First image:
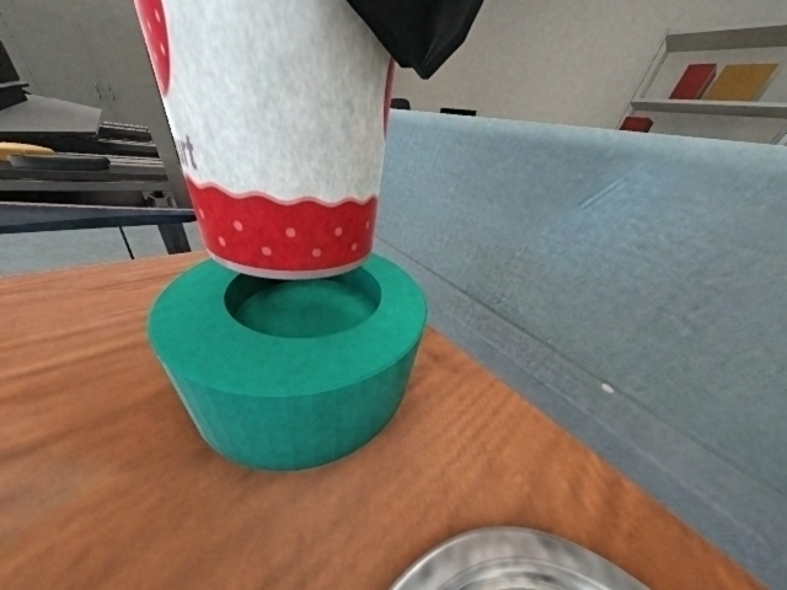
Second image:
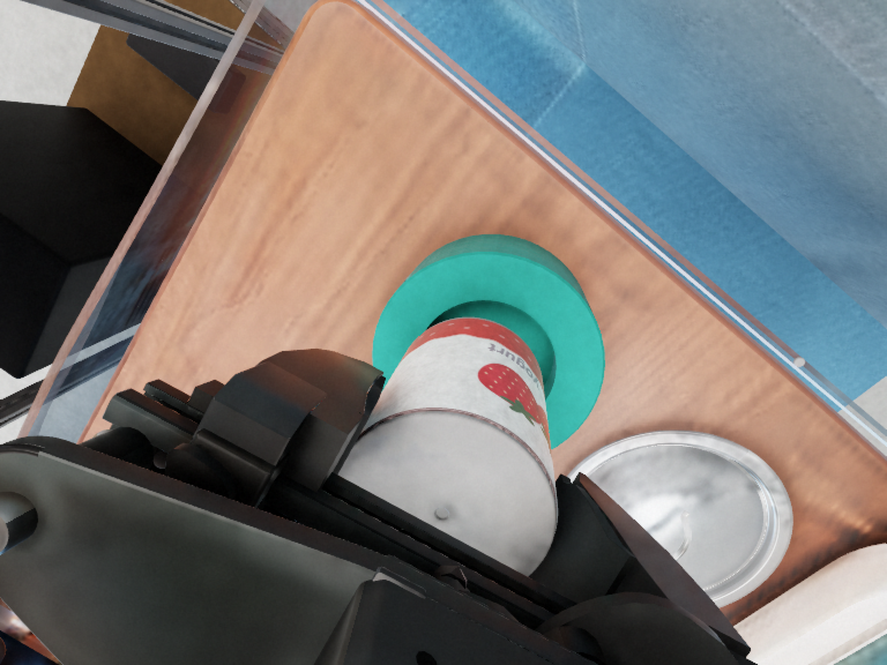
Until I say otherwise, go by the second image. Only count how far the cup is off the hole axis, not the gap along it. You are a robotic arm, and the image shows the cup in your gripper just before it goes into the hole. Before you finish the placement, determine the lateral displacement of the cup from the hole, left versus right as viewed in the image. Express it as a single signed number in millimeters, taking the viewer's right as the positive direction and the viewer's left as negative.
-3.7 mm
